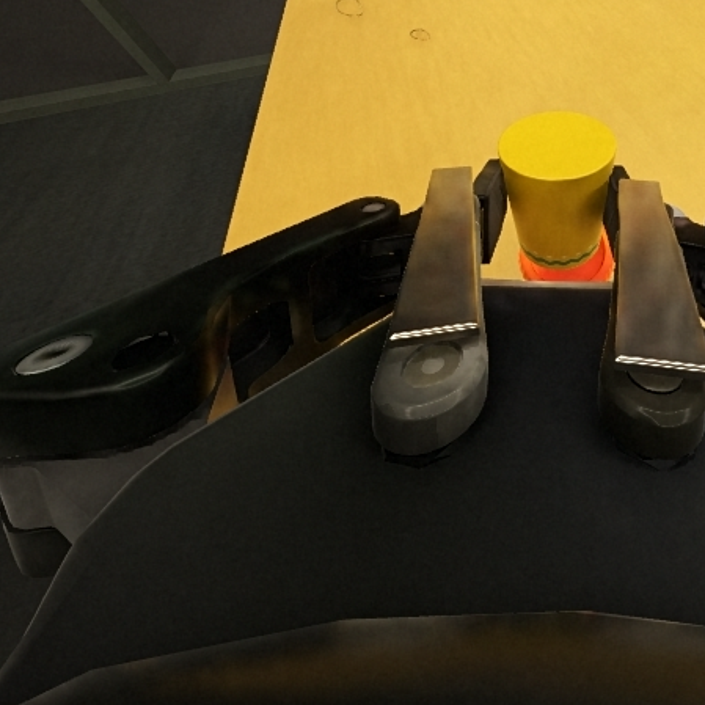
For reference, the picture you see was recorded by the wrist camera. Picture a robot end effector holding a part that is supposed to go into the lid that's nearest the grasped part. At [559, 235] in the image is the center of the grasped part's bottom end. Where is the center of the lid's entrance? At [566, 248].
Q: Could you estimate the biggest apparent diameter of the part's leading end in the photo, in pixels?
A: 82 px
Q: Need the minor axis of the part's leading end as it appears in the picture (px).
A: 64 px
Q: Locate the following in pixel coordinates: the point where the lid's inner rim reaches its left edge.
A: [528, 248]
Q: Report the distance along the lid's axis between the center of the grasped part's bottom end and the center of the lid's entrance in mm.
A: 34.3 mm
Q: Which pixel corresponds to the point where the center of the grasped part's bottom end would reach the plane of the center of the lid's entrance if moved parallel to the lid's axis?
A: [560, 272]
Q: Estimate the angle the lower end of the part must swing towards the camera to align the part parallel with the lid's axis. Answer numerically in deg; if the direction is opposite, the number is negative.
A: -11
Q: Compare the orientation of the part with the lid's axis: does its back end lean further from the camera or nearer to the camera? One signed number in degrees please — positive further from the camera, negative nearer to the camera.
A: +11
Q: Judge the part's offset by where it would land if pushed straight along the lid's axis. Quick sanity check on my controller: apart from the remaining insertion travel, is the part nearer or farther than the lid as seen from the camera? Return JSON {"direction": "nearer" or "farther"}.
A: {"direction": "nearer"}
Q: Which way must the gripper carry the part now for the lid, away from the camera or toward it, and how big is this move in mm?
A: Away from the camera, 13.1 mm.
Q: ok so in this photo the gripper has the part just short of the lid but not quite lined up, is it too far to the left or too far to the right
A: too far to the left
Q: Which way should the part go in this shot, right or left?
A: It should go right.
